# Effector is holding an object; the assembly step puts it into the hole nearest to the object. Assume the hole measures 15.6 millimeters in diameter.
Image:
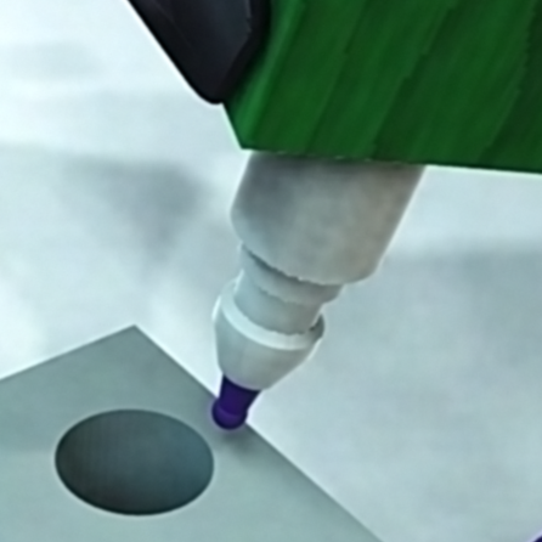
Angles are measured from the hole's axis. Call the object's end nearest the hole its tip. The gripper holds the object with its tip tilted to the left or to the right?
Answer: The tip is tilted to the left.

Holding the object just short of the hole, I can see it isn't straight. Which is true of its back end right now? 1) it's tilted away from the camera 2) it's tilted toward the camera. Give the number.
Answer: 2

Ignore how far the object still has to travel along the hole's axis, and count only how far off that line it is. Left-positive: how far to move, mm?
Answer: 8.4 mm

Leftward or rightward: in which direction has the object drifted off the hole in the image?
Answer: Rightward

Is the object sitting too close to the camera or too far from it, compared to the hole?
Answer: Too far
